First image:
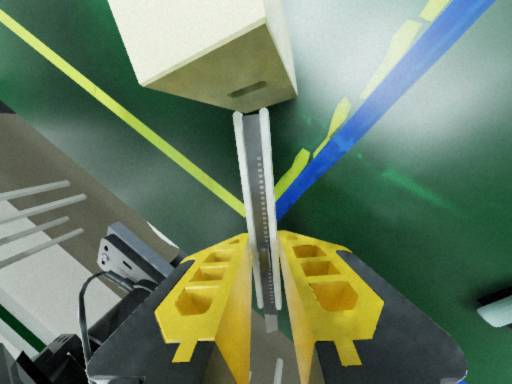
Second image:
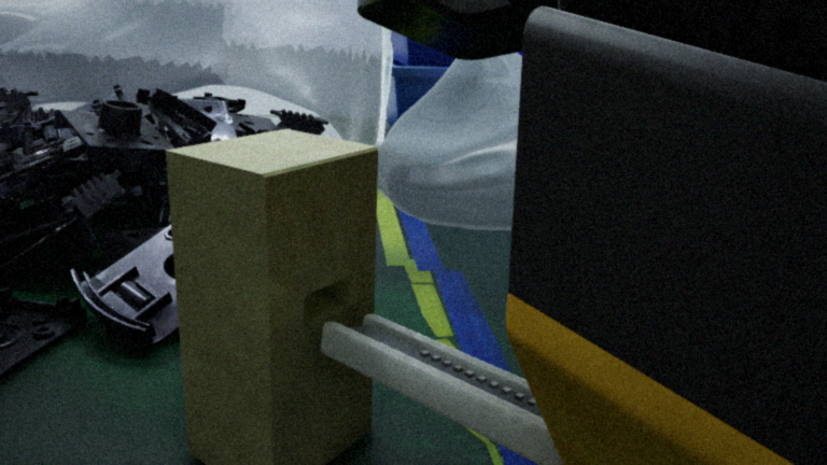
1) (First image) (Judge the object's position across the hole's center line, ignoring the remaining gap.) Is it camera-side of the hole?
No.
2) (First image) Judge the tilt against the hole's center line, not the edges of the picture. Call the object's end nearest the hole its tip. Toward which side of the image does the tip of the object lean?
Right
